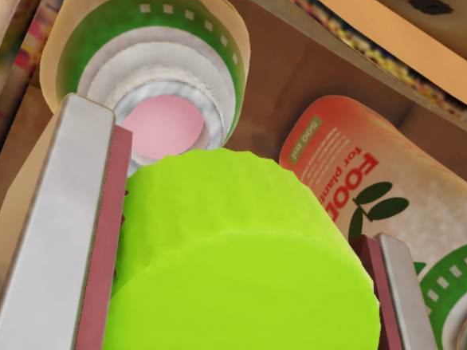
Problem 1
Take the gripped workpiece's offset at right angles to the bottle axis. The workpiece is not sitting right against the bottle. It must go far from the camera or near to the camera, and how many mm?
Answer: Far from the camera, by 6 mm.
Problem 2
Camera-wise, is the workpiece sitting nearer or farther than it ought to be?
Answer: nearer
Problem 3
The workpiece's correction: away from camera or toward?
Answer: Away from the camera.
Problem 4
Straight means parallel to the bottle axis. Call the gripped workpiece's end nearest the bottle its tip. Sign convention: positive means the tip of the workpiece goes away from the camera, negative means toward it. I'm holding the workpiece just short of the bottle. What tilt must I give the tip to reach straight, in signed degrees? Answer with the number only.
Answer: 2
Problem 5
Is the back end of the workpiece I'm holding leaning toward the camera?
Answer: No.
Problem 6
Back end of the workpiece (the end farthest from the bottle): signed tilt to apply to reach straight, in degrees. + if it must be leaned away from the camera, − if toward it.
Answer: -2°
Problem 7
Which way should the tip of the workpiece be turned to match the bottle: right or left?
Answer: Right
